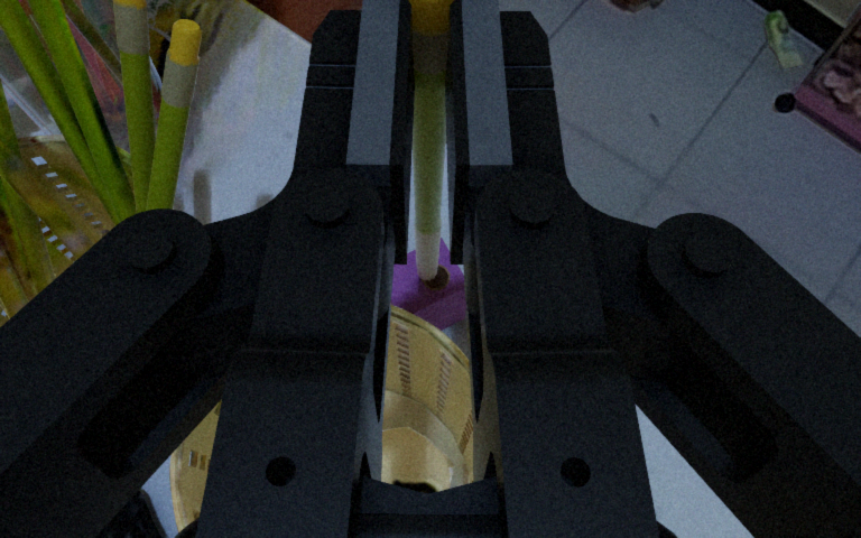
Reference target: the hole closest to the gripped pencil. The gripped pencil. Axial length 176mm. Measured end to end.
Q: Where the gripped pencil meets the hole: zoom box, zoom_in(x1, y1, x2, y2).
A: zoom_in(360, 190, 480, 310)
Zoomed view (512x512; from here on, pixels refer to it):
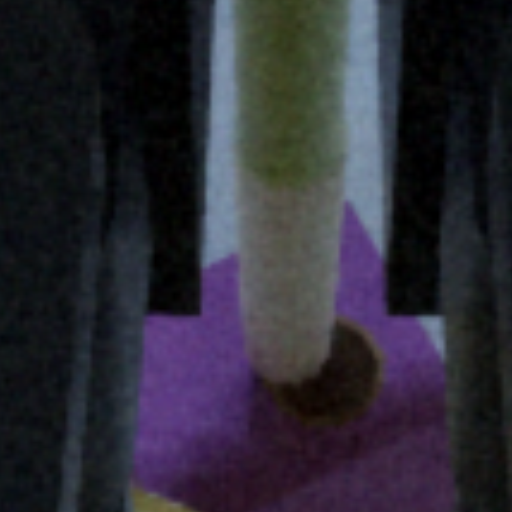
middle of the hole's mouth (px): (324, 369)
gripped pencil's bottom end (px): (287, 346)
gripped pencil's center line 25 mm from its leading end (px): (288, 275)
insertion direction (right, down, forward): [-0.01, 0.38, 0.92]
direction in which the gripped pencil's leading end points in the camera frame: [-0.01, 0.22, 0.98]
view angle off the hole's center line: 22°
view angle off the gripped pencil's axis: 13°
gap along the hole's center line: 4.6 mm
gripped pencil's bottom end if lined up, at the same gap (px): (325, 349)
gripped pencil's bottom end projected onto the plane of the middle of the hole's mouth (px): (287, 366)
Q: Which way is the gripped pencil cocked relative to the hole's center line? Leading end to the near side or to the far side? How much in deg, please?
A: far side, 10°
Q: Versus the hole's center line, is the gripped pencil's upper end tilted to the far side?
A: no
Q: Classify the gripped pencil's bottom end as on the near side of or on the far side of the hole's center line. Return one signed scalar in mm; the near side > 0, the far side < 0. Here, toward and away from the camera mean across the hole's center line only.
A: -0.2
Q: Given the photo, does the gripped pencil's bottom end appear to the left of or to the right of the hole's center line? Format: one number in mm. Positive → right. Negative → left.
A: -3.2
